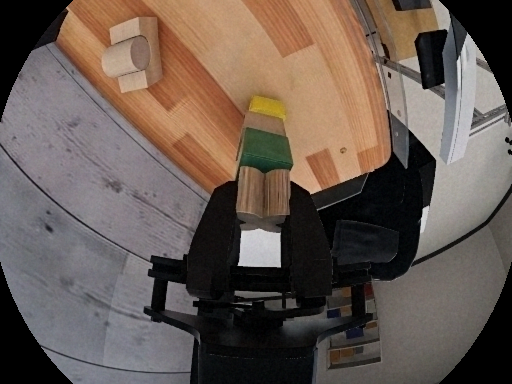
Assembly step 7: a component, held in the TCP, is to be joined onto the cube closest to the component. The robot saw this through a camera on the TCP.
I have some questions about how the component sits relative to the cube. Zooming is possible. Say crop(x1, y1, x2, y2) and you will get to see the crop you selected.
crop(180, 120, 320, 260)
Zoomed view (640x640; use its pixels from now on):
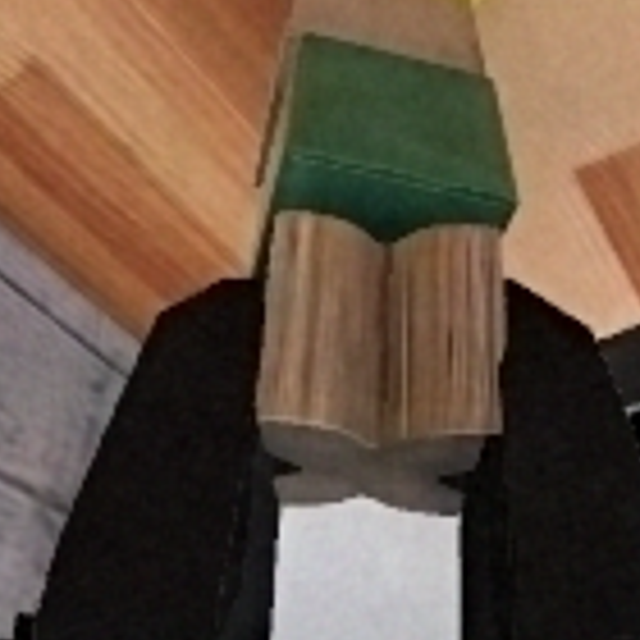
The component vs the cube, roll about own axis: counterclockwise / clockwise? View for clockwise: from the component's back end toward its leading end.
Counterclockwise
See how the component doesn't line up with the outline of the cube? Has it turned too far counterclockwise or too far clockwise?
counterclockwise
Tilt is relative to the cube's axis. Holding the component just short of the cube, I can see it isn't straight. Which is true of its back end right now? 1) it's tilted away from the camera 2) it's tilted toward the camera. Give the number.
1
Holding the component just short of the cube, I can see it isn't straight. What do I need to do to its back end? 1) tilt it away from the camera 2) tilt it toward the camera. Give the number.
2
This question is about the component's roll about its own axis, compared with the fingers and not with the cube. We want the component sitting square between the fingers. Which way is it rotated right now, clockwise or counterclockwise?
Right now it's rotated clockwise, by 3.5°.
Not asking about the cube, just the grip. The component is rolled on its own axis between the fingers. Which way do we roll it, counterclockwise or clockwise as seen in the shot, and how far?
Counterclockwise, 3.5°
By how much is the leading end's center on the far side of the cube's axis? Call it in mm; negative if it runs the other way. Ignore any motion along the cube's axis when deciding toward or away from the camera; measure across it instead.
-3
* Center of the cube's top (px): (374, 264)
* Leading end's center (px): (379, 279)
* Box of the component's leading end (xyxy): [271, 206, 503, 339]
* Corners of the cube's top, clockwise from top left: (283, 148), (525, 202), (444, 355), (242, 318)
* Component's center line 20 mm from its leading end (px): (371, 436)
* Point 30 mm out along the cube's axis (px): (373, 471)
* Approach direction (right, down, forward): [0.02, -0.75, 0.66]
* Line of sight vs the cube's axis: 44.3°
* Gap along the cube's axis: 6 mm
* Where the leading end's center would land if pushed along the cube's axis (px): (378, 245)
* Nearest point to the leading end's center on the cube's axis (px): (374, 297)
